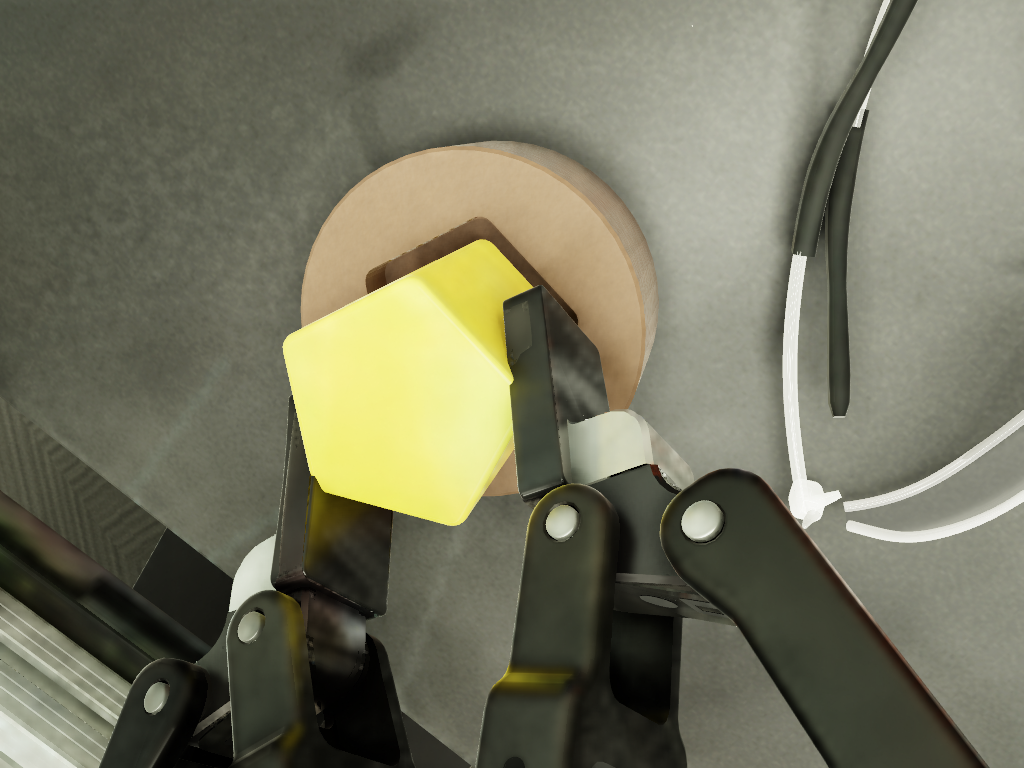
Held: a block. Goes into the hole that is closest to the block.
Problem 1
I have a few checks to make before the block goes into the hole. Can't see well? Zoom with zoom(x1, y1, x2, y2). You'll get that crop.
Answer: zoom(280, 60, 730, 510)
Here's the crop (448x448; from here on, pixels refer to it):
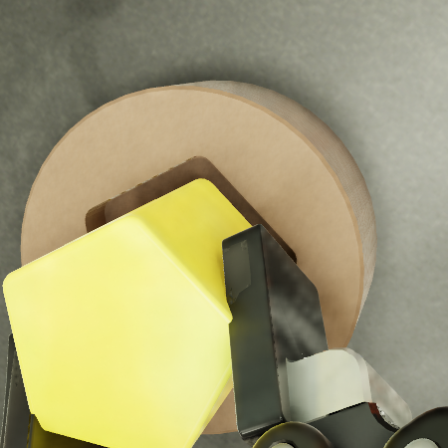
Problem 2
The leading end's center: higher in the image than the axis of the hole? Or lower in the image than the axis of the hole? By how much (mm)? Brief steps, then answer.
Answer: Leading end at (189, 284), hole at (184, 270)
Gap along the axis ≈ 9.1 mm
Pushed straight in, it lands at (202, 273)
Its miss has a component of 2.0 px down in the image
Scale that way ≈ 4.73 px/mm
Offset = 2.0 / 4.73 = 0.4 mm
So: 0.4 mm lower
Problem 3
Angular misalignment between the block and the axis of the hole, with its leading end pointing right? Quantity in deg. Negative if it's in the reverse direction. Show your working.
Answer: Leading end at (189, 284)
30 mm back along its center line: (137, 329)
If it were straight, that would be at (139, 328)
The difference has a component of 2.2 px left
At about 5.75 px/mm, that's 2.2 / 5.75 = 0.4 mm
Its rear end leans asin(0.4 / 30) = 1° that way, so its leading end points right
So: 1
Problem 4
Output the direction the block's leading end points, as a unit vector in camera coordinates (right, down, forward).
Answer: [0.25, -0.29, 0.92]
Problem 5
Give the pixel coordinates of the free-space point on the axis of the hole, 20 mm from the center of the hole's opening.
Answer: (153, 294)
